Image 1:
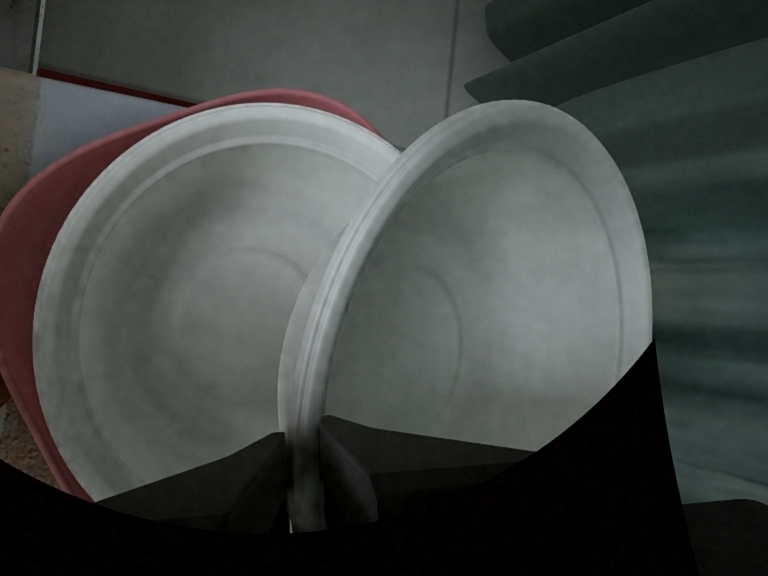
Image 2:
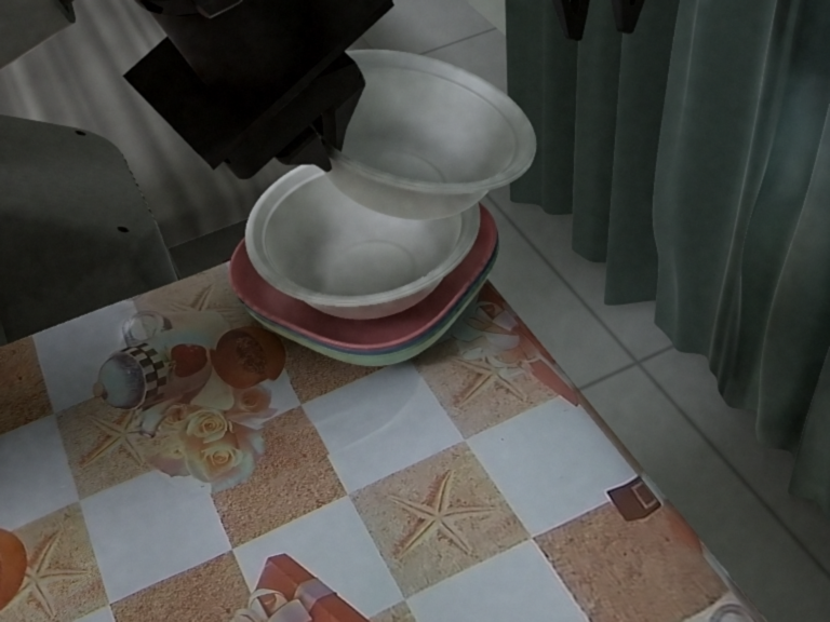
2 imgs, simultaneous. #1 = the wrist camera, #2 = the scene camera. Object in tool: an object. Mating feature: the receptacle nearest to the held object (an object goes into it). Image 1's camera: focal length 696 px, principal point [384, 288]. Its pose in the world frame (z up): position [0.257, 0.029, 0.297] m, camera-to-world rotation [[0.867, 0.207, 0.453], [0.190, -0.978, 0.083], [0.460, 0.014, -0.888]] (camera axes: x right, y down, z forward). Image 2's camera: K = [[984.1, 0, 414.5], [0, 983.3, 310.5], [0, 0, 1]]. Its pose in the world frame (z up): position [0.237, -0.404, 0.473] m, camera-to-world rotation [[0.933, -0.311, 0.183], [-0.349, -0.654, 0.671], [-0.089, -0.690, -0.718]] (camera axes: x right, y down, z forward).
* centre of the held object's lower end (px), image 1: [395, 357]
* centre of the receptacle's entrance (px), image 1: [292, 335]
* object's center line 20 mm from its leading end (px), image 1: [449, 371]
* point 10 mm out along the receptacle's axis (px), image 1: [304, 338]
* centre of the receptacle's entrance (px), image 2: [361, 217]
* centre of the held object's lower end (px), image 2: [397, 177]
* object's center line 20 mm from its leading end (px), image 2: [404, 148]
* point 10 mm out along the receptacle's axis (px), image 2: [359, 204]
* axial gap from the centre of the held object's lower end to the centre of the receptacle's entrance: 21.1 mm
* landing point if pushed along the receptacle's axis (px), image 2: [400, 206]
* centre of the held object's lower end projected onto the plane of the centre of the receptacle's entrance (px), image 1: [363, 350]

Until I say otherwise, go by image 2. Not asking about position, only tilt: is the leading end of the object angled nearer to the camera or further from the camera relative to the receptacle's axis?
nearer

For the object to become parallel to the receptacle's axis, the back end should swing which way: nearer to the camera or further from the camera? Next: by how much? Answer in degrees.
2° nearer

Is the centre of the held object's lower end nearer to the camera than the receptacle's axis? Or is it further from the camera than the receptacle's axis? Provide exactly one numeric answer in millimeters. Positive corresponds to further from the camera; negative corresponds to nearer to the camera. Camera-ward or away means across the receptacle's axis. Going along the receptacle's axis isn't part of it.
+5.2

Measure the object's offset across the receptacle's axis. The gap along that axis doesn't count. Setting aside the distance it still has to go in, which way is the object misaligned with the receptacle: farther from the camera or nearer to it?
Farther
